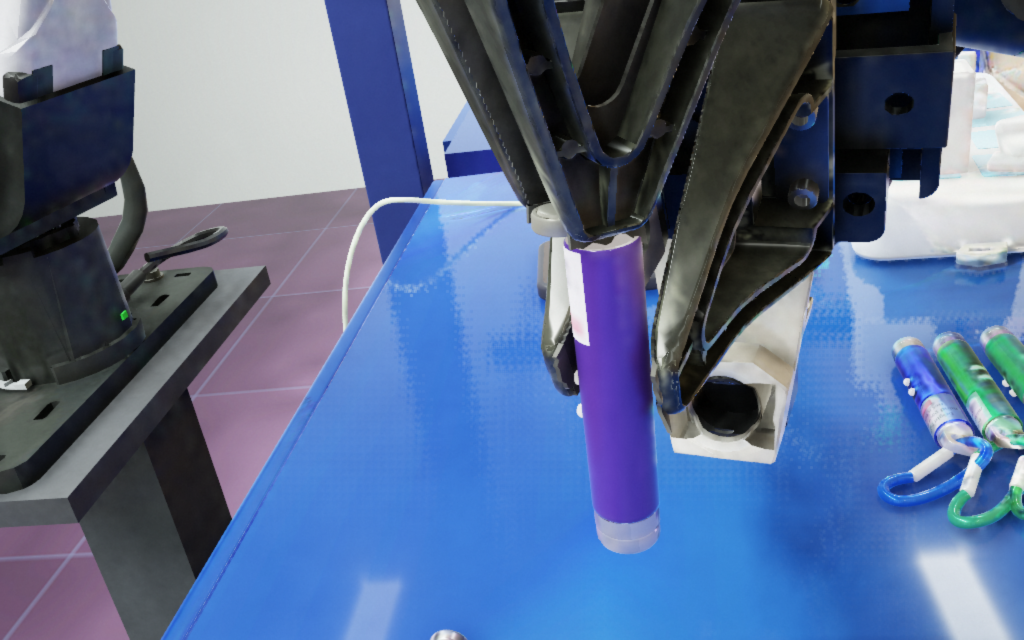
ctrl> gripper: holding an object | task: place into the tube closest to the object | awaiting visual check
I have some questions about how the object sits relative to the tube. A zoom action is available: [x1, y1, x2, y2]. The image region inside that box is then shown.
[430, 90, 680, 340]
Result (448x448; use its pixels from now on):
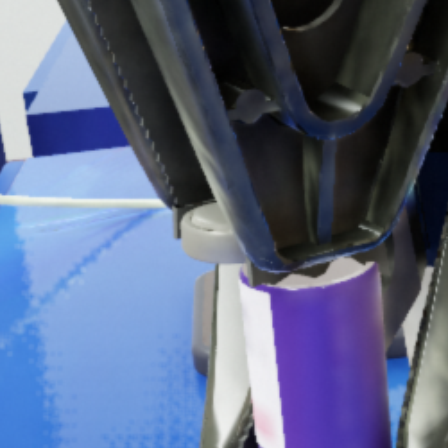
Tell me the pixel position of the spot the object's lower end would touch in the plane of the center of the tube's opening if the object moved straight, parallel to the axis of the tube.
(233, 272)
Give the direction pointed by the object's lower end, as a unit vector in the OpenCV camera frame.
[0.05, 0.90, 0.44]
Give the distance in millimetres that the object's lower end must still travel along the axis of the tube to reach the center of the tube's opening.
2 mm
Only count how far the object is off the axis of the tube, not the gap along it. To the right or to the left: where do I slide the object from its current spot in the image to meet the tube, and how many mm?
To the right, 7 mm
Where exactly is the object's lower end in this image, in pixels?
(230, 248)
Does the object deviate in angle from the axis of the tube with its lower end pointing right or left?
Left
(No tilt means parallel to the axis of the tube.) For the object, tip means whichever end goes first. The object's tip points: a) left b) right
a
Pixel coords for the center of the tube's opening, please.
(308, 263)
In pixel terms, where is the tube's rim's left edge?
(249, 270)
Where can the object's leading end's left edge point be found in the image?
(181, 250)
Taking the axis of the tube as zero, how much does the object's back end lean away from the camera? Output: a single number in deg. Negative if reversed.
-0.3
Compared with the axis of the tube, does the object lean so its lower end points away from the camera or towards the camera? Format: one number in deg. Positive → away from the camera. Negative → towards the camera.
0.3
